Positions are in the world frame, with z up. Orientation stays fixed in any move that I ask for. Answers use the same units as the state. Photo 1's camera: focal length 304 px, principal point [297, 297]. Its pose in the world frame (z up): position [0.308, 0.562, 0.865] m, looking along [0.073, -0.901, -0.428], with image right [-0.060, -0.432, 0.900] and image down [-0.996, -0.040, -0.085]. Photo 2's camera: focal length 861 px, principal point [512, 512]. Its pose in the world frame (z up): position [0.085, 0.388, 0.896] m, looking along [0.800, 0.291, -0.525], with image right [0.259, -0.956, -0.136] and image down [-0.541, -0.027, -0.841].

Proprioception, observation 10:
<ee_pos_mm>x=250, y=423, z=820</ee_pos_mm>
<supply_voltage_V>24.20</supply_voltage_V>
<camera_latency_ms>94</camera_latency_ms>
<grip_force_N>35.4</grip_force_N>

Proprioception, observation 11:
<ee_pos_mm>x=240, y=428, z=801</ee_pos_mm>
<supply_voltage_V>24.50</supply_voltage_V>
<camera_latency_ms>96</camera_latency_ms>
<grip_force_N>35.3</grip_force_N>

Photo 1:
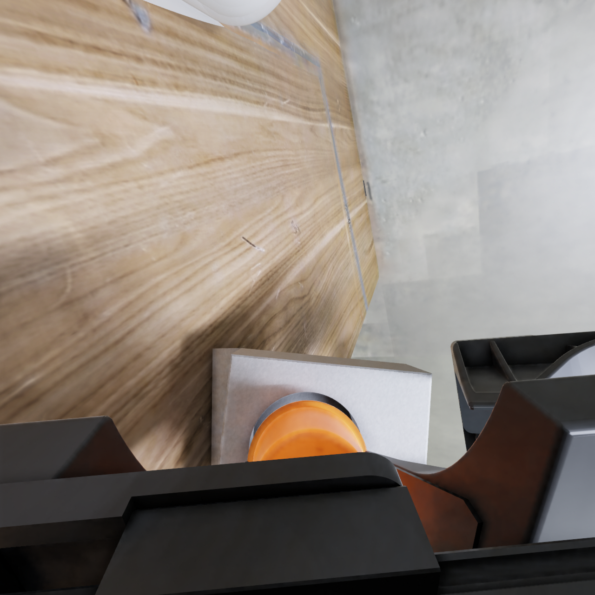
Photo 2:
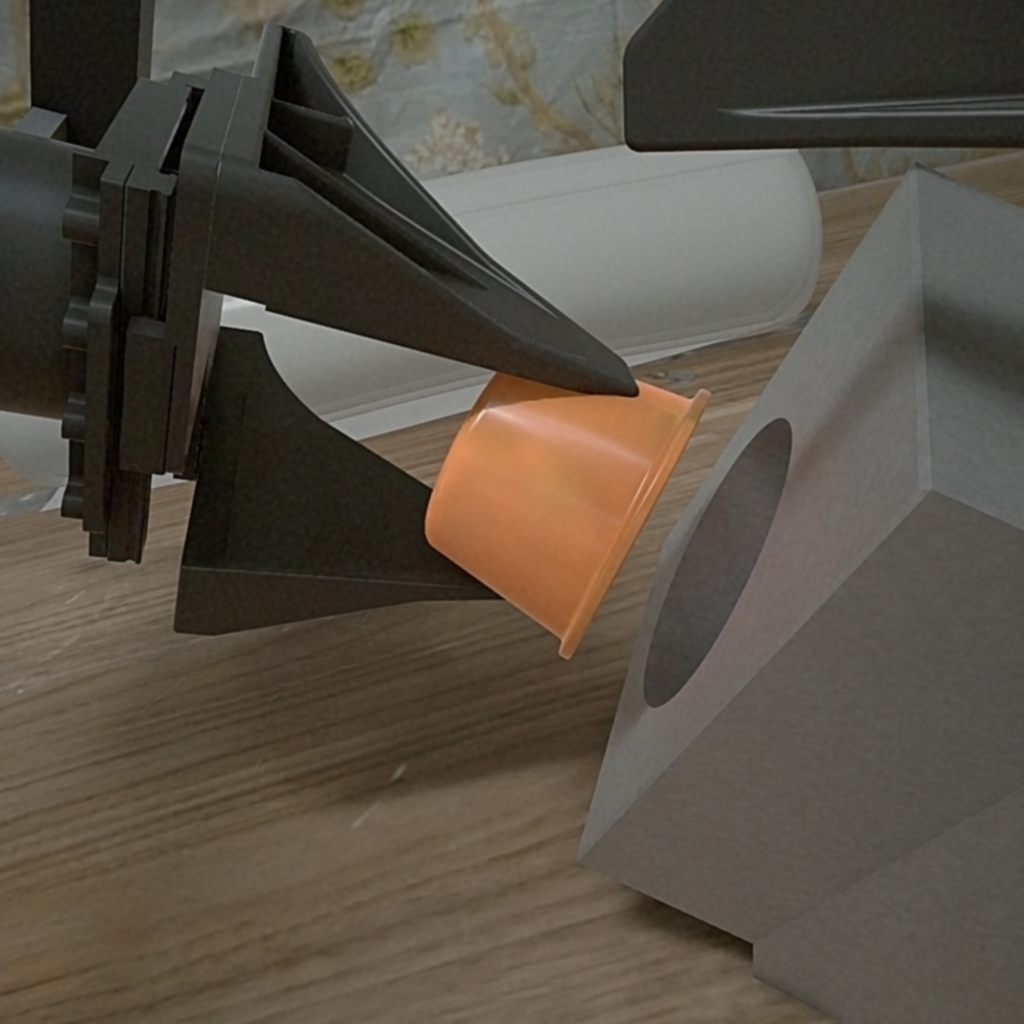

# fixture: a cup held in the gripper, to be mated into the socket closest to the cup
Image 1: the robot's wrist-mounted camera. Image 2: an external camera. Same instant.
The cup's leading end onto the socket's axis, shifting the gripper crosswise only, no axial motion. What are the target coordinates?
x=240, y=428, z=801

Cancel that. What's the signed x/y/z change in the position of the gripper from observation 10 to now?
x=-10, y=5, z=-19
